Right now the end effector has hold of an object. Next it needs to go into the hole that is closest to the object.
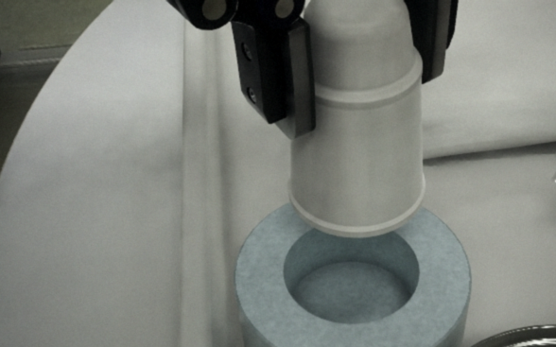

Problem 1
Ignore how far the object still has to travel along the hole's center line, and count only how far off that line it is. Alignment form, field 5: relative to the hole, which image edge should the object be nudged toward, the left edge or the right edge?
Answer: Left edge
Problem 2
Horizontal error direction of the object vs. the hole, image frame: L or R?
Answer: R
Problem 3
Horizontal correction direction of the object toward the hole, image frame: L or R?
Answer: L
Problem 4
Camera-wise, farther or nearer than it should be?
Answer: Farther
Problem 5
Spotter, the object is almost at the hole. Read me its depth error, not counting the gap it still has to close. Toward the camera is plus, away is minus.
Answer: -14.1 mm
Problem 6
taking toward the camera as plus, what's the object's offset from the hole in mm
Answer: -14.1 mm
